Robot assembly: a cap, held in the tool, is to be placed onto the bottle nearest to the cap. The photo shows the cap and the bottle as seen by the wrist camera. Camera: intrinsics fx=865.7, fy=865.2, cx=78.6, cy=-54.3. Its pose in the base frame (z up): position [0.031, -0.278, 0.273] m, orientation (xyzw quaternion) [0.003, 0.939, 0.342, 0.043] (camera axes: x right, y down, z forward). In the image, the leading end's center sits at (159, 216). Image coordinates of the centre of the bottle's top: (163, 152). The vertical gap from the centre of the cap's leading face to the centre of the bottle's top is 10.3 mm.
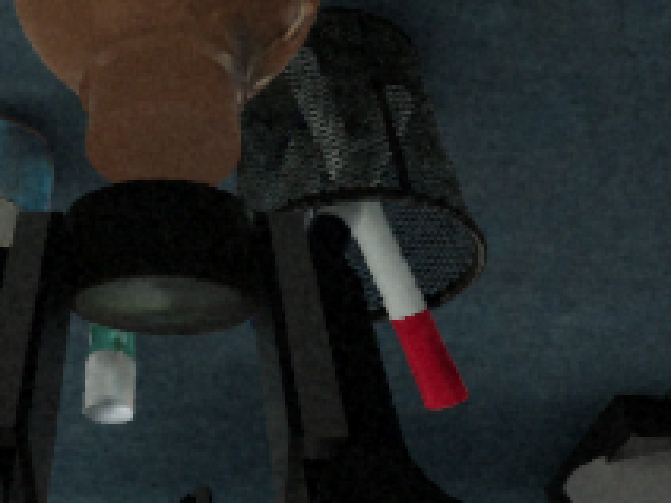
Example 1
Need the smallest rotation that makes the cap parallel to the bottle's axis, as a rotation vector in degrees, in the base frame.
[9, 0, 0]
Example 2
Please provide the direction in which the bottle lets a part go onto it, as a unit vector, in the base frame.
[0.00, 0.00, -1.00]
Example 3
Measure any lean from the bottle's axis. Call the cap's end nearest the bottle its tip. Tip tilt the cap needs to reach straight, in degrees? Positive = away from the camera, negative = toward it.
+9°
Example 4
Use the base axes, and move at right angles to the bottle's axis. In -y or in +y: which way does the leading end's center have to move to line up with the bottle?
-y
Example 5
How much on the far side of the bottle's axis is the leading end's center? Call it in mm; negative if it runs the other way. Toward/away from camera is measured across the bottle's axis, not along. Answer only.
2.9
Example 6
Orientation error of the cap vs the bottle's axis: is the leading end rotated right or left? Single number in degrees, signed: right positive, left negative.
0
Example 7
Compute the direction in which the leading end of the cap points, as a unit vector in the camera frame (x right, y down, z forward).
[0.08, -0.75, 0.66]
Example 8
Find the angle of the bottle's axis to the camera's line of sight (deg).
53 deg
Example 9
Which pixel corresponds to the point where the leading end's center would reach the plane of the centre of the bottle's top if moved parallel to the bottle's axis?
(160, 162)
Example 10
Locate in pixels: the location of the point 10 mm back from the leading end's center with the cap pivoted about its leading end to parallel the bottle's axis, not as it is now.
(159, 274)
